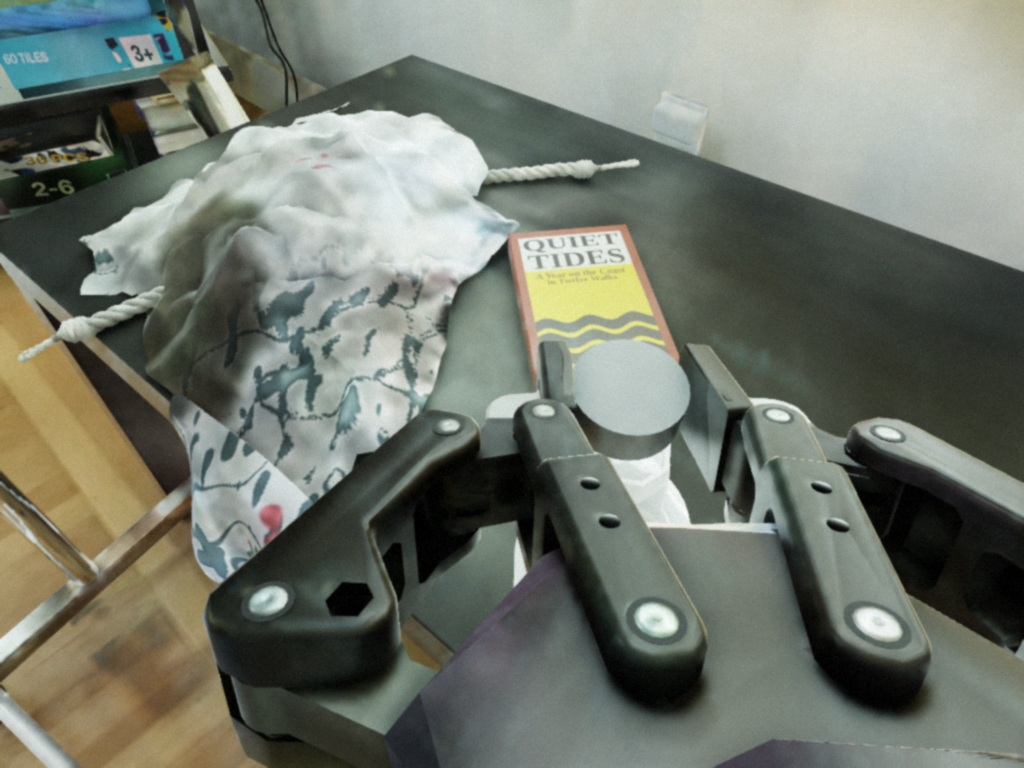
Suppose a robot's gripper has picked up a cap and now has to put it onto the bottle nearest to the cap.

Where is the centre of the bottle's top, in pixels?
(627, 448)
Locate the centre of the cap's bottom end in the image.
(622, 411)
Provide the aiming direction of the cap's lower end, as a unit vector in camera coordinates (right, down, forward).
[-0.01, 0.59, 0.81]
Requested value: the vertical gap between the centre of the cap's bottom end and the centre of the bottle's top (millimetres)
12 mm
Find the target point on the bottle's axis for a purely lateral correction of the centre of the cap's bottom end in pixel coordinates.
(634, 421)
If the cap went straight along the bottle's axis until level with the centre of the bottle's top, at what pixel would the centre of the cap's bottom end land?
(616, 439)
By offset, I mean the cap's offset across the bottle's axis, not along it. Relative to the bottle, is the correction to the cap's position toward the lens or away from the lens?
Toward the lens
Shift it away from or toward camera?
Toward
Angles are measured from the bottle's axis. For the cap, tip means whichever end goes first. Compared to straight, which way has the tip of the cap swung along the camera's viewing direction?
Away from the camera
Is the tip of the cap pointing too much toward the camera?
No
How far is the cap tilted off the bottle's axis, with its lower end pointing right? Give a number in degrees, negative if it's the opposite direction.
-2
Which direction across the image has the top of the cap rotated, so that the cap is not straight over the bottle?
Right
